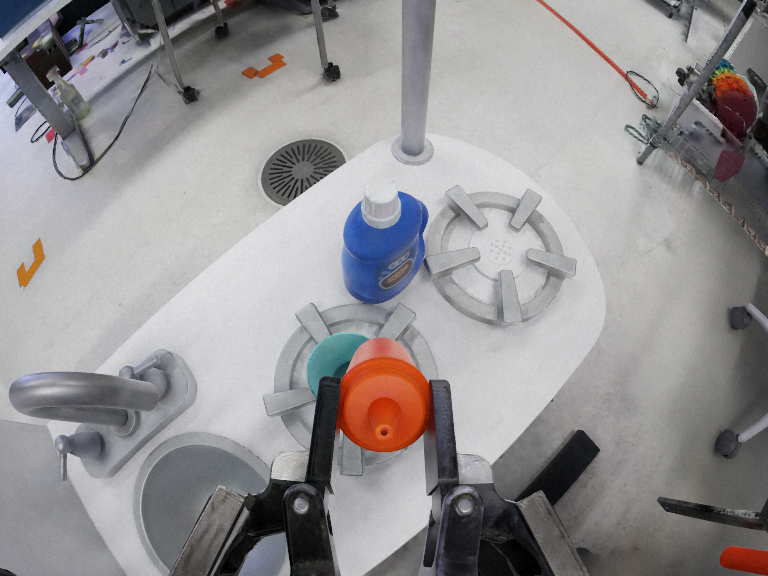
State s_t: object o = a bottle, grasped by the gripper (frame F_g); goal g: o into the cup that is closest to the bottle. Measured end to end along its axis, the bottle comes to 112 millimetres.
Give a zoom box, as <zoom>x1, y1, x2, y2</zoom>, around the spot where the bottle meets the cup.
<zoom>210, 200, 500, 490</zoom>
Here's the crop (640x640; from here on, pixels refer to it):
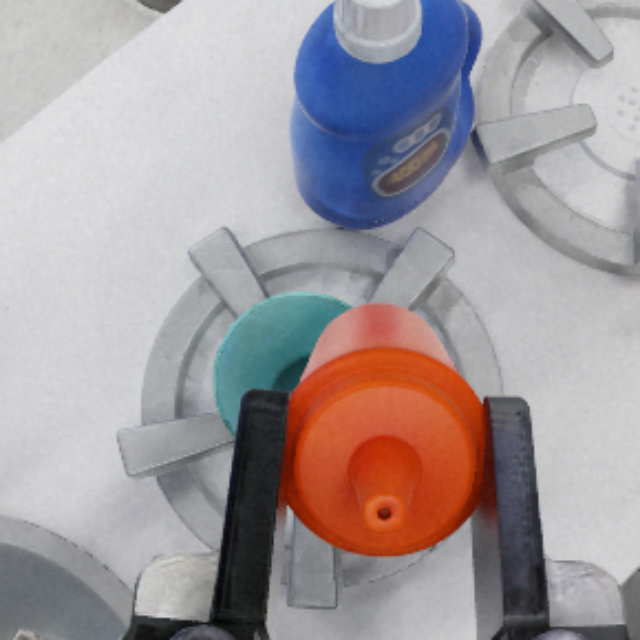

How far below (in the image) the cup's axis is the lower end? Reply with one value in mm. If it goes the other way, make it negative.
-1.3

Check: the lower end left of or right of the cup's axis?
right

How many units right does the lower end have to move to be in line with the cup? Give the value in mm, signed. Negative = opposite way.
-21.1

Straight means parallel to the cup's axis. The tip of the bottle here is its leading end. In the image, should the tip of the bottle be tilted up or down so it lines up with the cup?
down
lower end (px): [378, 369]
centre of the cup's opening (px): [300, 377]
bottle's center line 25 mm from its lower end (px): [379, 386]
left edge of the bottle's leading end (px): [311, 369]
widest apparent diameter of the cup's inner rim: 170 px
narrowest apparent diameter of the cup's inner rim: 166 px
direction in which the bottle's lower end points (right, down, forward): [-0.02, 0.05, 1.00]
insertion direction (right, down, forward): [0.01, 0.35, 0.94]

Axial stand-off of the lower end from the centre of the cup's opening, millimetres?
Unclear when looking along the axis: probably 0 to 17 mm. A look from the side would help.
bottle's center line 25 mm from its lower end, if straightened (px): [376, 353]
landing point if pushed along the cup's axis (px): [379, 373]
